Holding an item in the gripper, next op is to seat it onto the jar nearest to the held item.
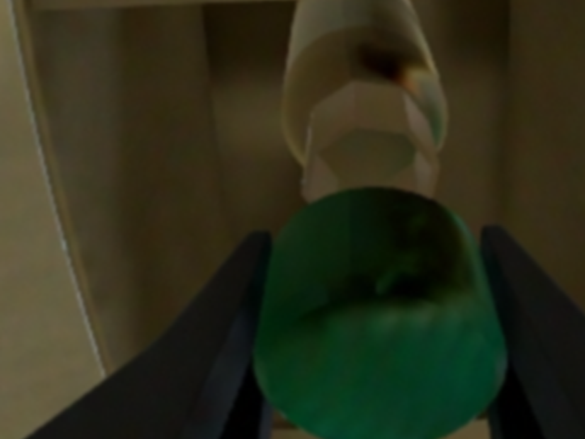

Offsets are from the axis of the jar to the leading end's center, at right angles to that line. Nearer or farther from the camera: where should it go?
farther

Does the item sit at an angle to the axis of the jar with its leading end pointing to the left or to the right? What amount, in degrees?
right, 1 degree

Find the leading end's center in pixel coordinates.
(375, 276)

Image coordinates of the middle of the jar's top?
(370, 182)

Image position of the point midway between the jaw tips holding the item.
(376, 259)

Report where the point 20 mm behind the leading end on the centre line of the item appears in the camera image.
(377, 365)

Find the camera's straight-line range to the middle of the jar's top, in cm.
14.1 cm

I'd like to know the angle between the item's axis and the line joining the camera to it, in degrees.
35 degrees

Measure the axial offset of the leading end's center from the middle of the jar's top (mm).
33.0 mm

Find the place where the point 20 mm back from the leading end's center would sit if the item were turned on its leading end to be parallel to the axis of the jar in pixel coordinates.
(381, 371)

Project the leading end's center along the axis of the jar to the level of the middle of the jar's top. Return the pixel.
(369, 167)
